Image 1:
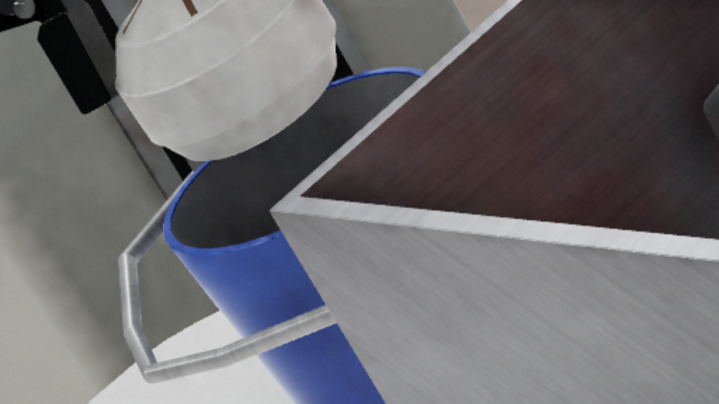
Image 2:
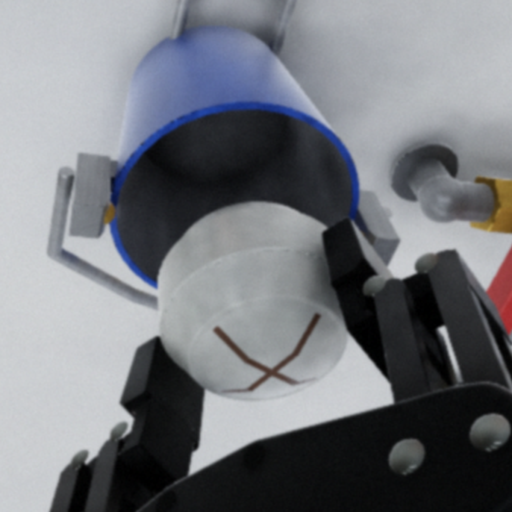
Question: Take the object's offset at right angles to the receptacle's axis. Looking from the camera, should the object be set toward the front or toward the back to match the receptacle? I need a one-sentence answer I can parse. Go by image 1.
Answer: It should be set toward the back.
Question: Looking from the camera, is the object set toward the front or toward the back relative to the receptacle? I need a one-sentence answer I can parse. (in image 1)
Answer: It is set toward the front.
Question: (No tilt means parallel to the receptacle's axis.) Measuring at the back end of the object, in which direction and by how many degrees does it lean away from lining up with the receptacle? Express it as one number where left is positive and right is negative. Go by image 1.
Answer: +2°
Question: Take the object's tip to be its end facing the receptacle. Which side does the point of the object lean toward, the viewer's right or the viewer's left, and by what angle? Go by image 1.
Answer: The viewer's right, 2°
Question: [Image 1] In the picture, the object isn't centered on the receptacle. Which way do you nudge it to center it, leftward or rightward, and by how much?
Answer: Rightward, 1.7 mm
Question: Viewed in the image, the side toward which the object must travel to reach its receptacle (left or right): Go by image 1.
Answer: Right
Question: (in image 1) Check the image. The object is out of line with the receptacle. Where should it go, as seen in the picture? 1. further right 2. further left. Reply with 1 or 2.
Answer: 1
